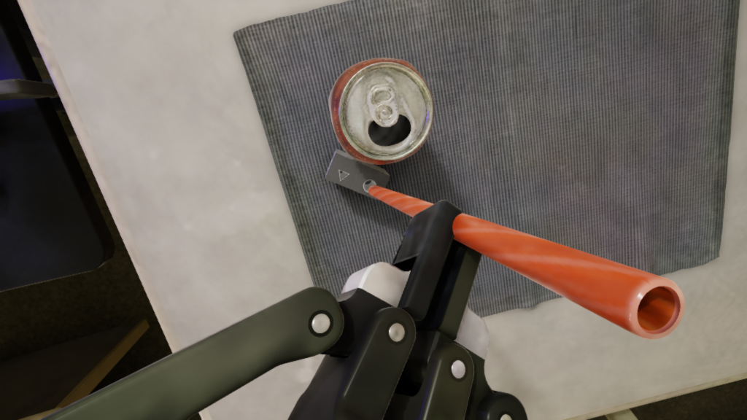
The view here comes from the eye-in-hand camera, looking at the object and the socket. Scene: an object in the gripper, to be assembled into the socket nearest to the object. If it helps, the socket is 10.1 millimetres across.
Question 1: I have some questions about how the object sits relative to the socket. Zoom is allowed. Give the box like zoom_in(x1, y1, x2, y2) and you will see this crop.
zoom_in(330, 130, 430, 230)
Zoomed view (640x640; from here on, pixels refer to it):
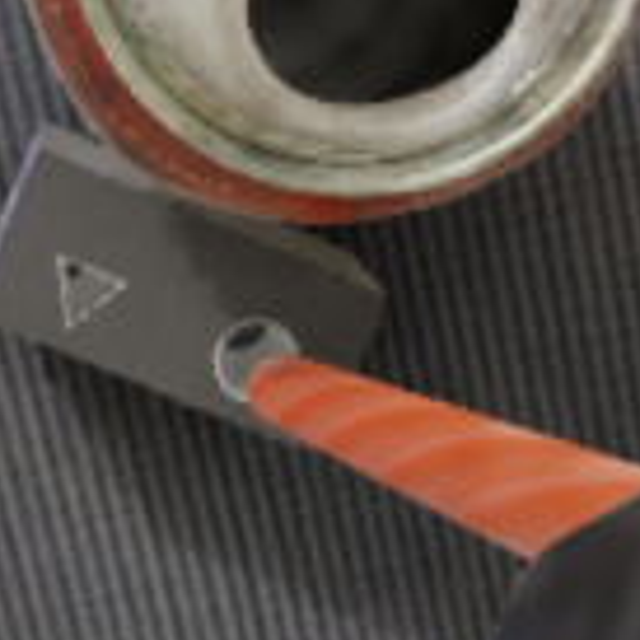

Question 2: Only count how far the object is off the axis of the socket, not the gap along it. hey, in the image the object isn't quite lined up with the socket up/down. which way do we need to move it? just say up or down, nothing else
down

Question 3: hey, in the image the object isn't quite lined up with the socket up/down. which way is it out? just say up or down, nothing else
up

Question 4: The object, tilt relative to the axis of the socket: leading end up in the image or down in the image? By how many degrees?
8 degrees down

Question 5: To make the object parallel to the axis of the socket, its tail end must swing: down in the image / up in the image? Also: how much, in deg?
8 degrees down

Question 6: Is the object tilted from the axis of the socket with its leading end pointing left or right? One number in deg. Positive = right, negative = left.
-4

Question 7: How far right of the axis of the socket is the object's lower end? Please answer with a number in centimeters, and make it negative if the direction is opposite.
0.1

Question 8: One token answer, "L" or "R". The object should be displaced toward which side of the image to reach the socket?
L

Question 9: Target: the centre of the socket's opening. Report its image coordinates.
(256, 361)

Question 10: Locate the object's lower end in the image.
(281, 389)

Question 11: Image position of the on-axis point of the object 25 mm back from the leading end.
(319, 404)

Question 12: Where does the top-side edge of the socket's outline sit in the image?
(256, 323)

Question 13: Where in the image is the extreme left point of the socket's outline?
(218, 361)

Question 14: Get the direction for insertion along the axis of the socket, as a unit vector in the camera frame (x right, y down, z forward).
[-0.09, -0.26, 0.96]

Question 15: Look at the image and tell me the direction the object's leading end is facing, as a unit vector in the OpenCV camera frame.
[-0.16, -0.12, 0.98]

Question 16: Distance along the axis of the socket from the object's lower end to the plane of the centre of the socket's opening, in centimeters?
Hard to tell from nearly end-on: about 1.6 to 4.6 cm. A look from the side would settle it.

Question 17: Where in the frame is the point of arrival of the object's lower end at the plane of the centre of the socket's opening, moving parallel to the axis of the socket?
(263, 350)

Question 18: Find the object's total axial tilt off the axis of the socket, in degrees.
9
